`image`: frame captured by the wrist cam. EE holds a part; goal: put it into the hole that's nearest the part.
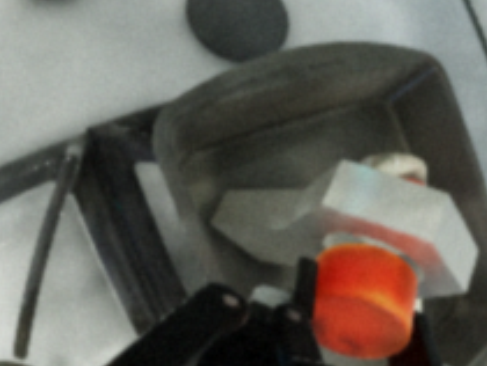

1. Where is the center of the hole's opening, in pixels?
(372, 260)
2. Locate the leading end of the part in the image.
(364, 279)
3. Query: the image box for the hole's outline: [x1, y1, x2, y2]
[323, 232, 423, 285]
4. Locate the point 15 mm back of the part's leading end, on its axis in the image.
(357, 309)
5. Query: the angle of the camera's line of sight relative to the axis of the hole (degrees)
70
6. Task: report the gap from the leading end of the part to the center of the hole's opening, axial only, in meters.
0.009
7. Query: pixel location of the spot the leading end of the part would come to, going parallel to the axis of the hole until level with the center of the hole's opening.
(372, 260)
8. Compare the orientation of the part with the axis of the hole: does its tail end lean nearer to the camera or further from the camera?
nearer
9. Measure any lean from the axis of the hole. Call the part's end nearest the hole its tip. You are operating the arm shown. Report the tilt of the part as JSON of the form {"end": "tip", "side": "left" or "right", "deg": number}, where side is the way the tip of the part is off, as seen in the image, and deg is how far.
{"end": "tip", "side": "left", "deg": 6}
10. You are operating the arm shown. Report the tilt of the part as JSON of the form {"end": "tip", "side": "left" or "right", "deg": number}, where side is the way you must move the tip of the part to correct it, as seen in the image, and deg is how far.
{"end": "tip", "side": "right", "deg": 6}
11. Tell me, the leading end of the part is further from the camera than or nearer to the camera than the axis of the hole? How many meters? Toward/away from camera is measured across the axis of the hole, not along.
Can't tell exactly from this view: probably between 0.010 m nearer and 0.002 m further. A closer look or another angle would help.
